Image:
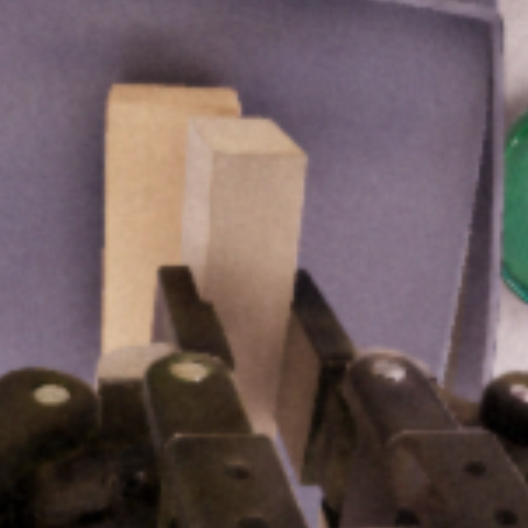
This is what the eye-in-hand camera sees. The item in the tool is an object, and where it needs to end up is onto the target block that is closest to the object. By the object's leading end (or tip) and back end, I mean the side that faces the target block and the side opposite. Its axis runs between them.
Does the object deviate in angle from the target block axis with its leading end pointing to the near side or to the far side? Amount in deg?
3° to the far side
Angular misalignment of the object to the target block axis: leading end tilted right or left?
left
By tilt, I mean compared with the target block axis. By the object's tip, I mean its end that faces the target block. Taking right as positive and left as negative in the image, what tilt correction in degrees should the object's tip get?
8°
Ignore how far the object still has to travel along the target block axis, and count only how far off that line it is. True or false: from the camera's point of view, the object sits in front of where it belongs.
True
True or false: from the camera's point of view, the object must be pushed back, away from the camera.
True
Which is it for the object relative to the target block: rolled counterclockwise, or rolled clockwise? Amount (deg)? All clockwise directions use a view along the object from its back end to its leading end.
1° clockwise
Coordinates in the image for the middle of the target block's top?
(165, 283)
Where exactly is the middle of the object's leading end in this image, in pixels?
(215, 316)
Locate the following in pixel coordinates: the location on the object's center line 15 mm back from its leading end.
(229, 351)
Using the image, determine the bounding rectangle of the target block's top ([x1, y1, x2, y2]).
[98, 98, 242, 442]
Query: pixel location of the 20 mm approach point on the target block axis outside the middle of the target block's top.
(163, 329)
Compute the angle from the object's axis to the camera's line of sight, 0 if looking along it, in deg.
26
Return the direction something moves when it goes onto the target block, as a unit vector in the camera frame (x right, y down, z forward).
[0.11, -0.44, 0.89]
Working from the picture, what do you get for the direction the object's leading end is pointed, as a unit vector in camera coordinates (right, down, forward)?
[-0.03, -0.39, 0.92]
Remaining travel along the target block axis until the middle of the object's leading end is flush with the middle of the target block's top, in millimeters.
18 mm
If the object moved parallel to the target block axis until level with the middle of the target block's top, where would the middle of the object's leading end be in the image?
(213, 277)
